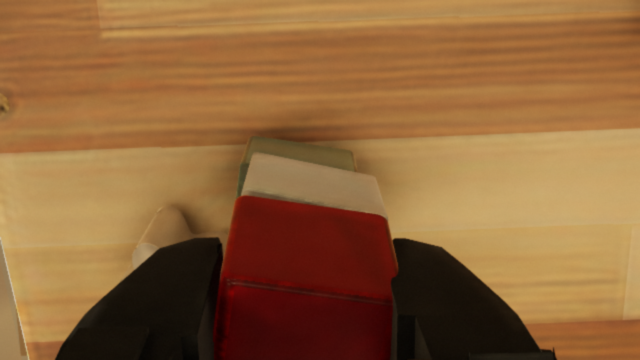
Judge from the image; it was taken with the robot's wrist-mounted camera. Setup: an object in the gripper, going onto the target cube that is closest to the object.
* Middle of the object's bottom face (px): (300, 268)
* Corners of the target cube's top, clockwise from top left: (241, 186), (390, 216), (357, 343), (215, 317)
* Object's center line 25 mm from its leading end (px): (299, 350)
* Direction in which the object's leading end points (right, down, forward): [-0.01, -0.43, 0.90]
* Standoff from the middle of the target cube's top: 4.3 mm
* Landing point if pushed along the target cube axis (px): (301, 259)
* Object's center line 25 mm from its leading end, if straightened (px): (298, 332)

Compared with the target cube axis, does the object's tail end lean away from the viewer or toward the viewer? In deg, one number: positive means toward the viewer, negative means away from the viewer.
-8

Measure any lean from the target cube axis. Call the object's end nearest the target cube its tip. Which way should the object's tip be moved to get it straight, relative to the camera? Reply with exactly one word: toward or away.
away

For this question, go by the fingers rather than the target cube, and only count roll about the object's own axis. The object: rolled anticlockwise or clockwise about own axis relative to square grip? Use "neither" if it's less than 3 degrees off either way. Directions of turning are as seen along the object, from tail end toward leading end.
Clockwise

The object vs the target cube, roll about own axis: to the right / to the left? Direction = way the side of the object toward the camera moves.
Left

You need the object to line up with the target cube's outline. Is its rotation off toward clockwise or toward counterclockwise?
It's off toward counterclockwise.

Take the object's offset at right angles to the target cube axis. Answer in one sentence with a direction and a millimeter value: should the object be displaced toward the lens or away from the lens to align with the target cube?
It should be displaced 1.9 mm away from the lens.

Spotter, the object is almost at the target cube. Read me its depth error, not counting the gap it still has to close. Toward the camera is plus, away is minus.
+1.9 mm

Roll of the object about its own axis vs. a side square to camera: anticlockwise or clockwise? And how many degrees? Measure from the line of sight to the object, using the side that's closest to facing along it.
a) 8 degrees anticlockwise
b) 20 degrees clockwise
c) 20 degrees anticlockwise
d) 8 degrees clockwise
d
